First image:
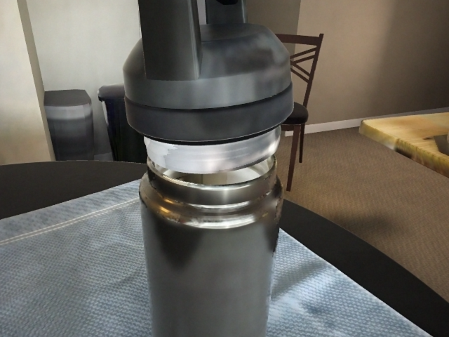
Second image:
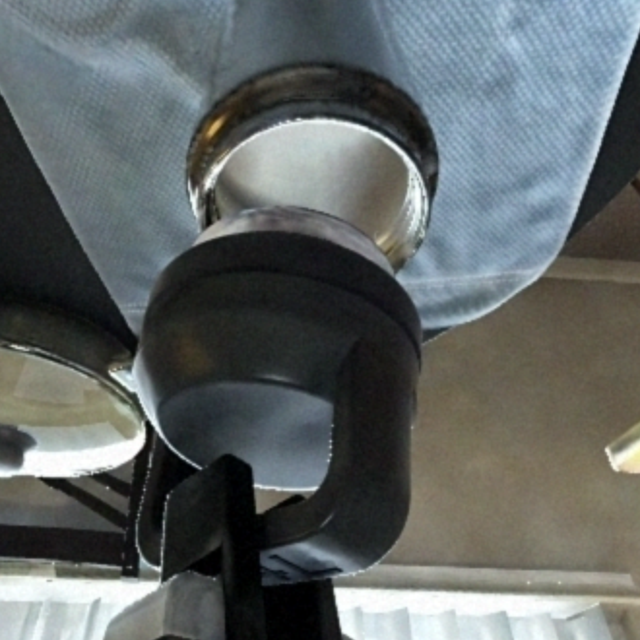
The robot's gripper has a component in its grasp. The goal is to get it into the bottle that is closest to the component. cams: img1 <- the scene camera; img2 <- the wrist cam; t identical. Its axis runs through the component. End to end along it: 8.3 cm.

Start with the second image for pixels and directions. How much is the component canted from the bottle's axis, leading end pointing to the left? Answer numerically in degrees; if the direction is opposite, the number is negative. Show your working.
Leading end at (288, 293)
50 mm back along its center line: (267, 434)
If it were straight, that would be at (289, 436)
The difference has a component of 21.8 px to the left
At about 3.96 px/mm, that's 21.8 / 3.96 = 5.5 mm
Its rear end leans asin(5.5 / 50) = 6° that way, so its leading end points to the right
Answer: -6
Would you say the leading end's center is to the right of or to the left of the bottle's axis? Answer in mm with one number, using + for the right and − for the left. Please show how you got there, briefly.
Leading end at (288, 293), bottle at (312, 226)
Gap along the axis ≈ 15.0 mm
Pushed straight in, it lands at (288, 261)
Its miss has a component of 24.7 px to the left
Scale that way ≈ 3.05 px/mm
Offset = 24.7 / 3.05 = 8.1 mm
Answer: -8.1
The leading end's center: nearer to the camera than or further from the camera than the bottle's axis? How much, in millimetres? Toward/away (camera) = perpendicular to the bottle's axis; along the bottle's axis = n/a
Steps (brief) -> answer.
The second image: leading end at (288, 293), bottle at (312, 226)
The first image: leading end at (213, 141), bottle at (212, 154)
Let g be the gap along the axis, d the offset away from the second image's camera, and s the offset to the right in the second image
s ≈ -8.1 mm
In the second image it looks 20.4 mm out along the axis: 0.63 g + 0.78 d + 0.03 s = 20.4
In the first image it looks 6.9 mm out along the axis: 0.91 g - 0.35 d + 0.21 s = 6.9
Solving: g = 15.0 mm, d = 14.4 mm
Answer: 14.4 mm further
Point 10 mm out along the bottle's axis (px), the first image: (212, 138)
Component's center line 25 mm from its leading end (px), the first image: (209, 93)
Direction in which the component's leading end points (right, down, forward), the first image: [0.06, 0.87, 0.48]
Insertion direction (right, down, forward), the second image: [0.01, -0.74, 0.67]
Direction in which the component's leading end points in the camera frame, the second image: [0.12, -0.73, 0.67]
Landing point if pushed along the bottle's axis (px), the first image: (212, 167)
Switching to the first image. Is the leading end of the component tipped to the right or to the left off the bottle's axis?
Right
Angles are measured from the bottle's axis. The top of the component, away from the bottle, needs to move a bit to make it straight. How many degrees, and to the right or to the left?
6° to the right
